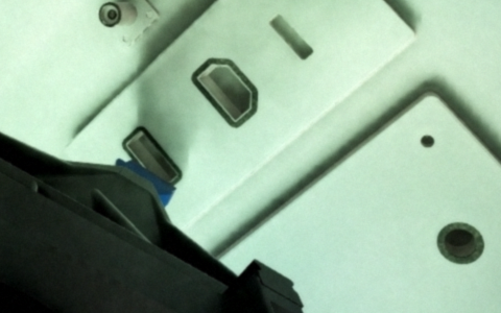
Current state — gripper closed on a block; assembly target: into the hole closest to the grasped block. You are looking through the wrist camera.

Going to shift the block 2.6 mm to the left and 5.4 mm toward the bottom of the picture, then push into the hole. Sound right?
Not yet. That move goes the wrong way. Swing the block's tail end 3 degrees toward the bottom of the picture, pivoting on its leading end. Roll it 20 degrees clockwise, as seen from its tail end. Shift the block 2.6 mm to the left and 5.4 mm toward the top of the picture. Then slide it straight in.

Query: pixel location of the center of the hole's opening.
[151, 159]

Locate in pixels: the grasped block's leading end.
[149, 181]

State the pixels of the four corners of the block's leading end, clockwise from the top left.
[131, 159], [176, 188], [167, 205], [123, 175]

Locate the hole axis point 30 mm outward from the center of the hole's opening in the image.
[117, 181]

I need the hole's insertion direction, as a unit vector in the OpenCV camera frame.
[0.35, -0.09, 0.93]

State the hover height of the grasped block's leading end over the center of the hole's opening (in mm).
8.9

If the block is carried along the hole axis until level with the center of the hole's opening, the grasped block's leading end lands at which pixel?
[158, 175]
